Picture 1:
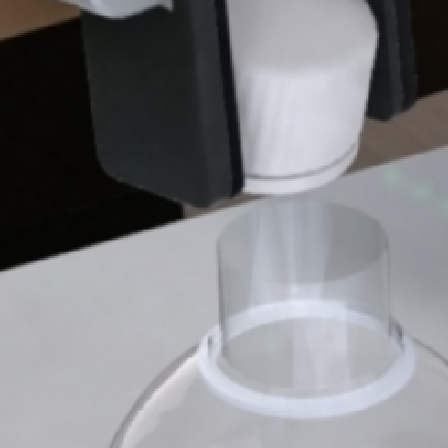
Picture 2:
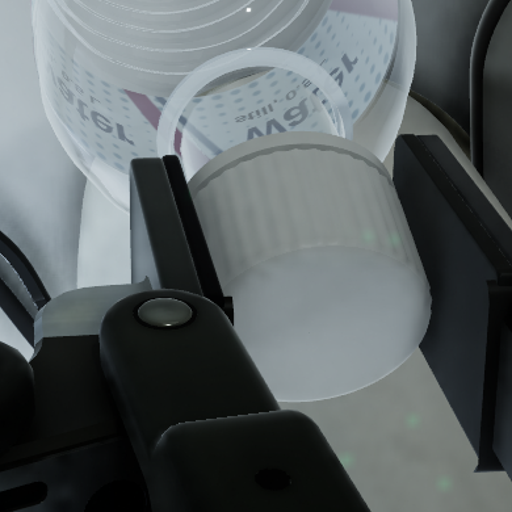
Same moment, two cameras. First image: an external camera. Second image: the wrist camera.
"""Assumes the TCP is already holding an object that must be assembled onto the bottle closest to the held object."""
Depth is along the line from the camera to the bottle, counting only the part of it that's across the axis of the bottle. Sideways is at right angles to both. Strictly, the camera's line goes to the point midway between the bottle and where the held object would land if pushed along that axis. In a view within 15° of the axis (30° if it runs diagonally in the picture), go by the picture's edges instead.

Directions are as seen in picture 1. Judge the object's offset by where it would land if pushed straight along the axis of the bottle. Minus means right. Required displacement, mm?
-5.8 mm
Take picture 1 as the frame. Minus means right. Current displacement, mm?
5.8 mm
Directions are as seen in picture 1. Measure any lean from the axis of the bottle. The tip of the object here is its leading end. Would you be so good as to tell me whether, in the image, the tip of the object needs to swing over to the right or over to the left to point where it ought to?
It needs to swing 9.8° over to the right.
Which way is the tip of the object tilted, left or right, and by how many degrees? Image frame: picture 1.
Left, 9.8 degrees
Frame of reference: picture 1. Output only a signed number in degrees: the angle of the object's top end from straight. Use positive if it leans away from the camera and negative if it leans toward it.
-9.6
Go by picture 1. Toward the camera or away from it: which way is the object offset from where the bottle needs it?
Away
